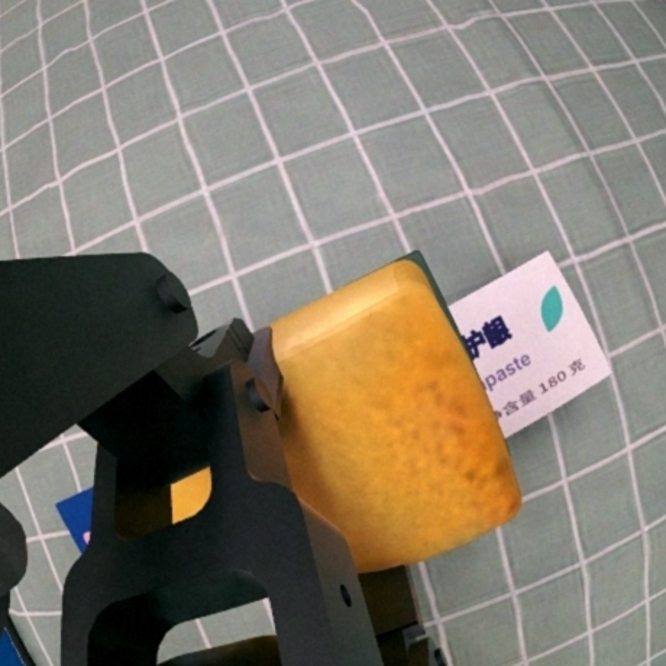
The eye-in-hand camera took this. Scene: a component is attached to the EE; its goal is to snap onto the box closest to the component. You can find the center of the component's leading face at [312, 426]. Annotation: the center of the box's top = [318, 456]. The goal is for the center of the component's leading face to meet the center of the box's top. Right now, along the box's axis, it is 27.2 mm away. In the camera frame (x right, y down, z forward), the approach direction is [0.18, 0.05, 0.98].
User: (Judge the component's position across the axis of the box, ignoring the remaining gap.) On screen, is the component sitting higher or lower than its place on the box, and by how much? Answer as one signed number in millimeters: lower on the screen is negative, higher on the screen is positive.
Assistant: +14 mm
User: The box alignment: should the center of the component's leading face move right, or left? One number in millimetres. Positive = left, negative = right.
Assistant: 0
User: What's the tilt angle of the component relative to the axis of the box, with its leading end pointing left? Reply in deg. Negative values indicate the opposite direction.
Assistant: -5
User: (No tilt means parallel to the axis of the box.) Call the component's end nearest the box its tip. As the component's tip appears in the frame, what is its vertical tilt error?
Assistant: Tip tilted up
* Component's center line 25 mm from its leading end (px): [294, 482]
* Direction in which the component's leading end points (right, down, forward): [0.25, -0.41, 0.88]
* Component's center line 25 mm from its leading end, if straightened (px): [303, 439]
